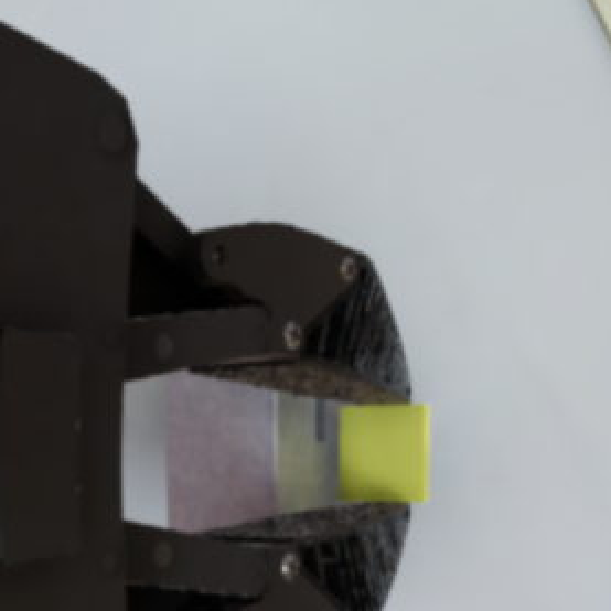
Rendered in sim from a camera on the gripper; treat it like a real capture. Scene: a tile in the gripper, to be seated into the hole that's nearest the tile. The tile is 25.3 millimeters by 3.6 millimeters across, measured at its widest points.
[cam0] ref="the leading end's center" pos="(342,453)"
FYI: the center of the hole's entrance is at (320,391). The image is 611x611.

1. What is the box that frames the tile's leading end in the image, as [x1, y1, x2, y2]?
[339, 406, 347, 501]

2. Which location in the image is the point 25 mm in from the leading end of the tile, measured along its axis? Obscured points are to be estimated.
(425,453)

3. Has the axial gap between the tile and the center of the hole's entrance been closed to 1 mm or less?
No

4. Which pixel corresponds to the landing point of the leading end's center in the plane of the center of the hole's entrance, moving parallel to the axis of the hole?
(330,454)

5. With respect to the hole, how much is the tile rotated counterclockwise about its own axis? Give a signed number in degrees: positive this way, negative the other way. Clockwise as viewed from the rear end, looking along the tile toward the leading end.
-0.5

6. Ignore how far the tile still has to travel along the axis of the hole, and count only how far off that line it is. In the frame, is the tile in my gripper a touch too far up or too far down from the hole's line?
down

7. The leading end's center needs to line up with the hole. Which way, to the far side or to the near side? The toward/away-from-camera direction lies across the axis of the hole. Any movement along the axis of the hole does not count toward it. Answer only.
Near side

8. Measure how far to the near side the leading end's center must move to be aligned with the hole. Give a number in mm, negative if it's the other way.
4.3
